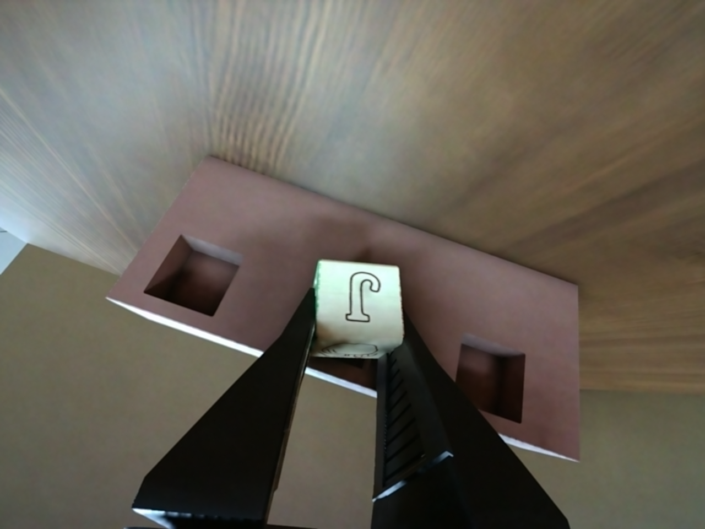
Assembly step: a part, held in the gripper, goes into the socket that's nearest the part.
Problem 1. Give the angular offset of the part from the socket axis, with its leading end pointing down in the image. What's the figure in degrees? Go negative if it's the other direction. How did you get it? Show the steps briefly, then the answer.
Leading end at (345, 322)
20 mm back along its center line: (355, 307)
If it were straight, that would be at (352, 311)
The difference has a component of 3.7 px up in the image
At about 2.63 px/mm, that's 3.7 / 2.63 = 1.4 mm
Its rear end leans asin(1.4 / 20) = 4° that way, so its leading end points down in the image
Answer: 4
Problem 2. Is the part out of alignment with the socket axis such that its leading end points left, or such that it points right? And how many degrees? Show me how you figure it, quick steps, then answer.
Leading end at (345, 322)
20 mm back along its center line: (355, 307)
If it were straight, that would be at (352, 311)
The difference has a component of 2.8 px right
At about 2.66 px/mm, that's 2.8 / 2.66 = 1.1 mm
Its rear end leans asin(1.1 / 20) = 3° that way, so its leading end points left
Answer: 3° left
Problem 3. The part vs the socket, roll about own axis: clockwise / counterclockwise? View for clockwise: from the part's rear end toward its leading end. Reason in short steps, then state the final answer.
Across its leading end, its midline runs from (310, 320) to (379, 324)
Matched to the socket, that would run from (312, 310) to (378, 334)
So it's rolled about 17° counterclockwise
Answer: Counterclockwise
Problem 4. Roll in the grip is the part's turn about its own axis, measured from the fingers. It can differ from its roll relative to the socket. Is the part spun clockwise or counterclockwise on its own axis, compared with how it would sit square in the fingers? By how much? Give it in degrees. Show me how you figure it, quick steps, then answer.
Across its leading end, its midline runs from (310, 320) to (379, 324)
Square in the fingers, that would run from (311, 316) to (379, 328)
So it's rolled about 7° counterclockwise
Answer: 7° counterclockwise
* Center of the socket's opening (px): (344, 324)
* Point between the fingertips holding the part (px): (353, 305)
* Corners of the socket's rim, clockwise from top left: (322, 282), (386, 304), (367, 371), (298, 346)
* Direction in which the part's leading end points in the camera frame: [-0.20, 0.45, 0.87]
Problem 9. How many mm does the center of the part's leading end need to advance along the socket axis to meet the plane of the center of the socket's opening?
Hard to tell from nearly end-on: about 0 to 8 mm. A side view would settle it.
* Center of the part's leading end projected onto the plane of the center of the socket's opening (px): (344, 324)
